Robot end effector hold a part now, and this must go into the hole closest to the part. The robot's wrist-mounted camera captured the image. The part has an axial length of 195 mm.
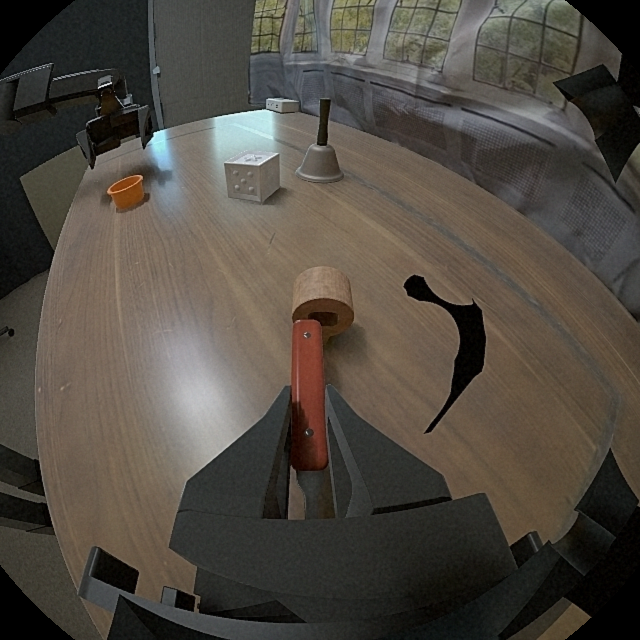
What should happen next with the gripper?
Swing the part's tail end 3.2 degrees away from the viewer, pivoting on its leading end. Move the part 10.0 mm to the right and 4.5 mm away from the viewer. Then guide it straight in.
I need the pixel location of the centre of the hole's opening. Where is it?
[323, 319]
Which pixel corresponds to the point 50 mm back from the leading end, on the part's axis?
[307, 398]
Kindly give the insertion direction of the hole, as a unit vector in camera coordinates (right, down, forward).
[-0.02, -0.78, 0.62]
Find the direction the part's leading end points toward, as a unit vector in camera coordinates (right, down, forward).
[-0.04, -0.75, 0.67]
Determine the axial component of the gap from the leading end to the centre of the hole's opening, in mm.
6.4 mm
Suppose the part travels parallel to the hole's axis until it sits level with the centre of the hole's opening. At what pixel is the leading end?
[307, 314]
